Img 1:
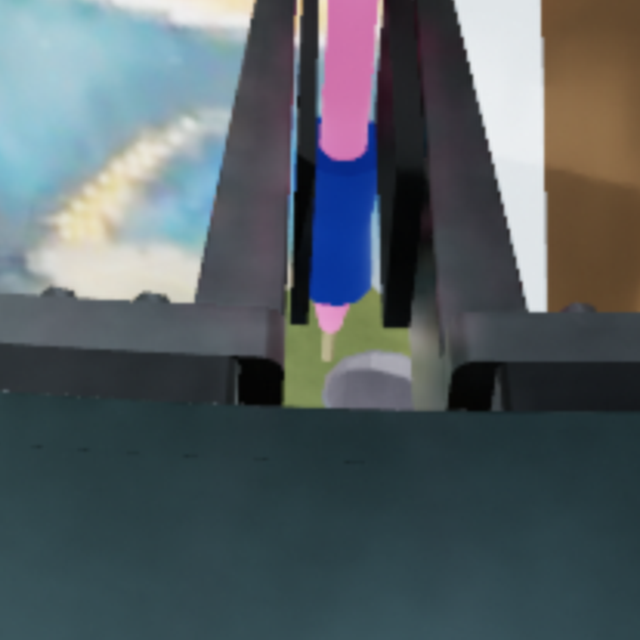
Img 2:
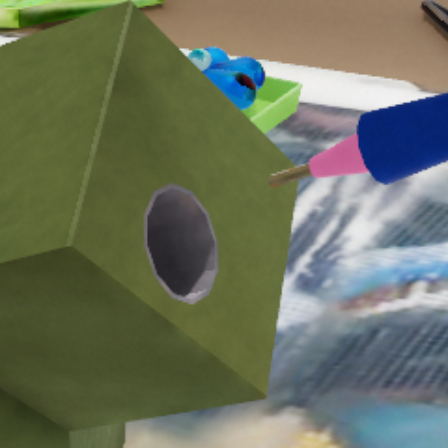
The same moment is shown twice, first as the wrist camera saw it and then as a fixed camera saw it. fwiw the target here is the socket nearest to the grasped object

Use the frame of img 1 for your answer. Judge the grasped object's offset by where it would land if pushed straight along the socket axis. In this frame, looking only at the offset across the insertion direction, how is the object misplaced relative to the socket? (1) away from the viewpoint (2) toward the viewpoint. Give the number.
2

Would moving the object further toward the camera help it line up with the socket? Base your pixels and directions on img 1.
No

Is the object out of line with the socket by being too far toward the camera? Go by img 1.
Yes

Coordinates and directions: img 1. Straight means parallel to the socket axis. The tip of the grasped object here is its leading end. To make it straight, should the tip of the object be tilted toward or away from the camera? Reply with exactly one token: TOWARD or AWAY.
TOWARD

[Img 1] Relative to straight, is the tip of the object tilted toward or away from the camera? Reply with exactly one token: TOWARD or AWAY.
AWAY

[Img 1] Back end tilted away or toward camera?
toward

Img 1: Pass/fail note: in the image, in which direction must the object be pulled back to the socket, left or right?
Right
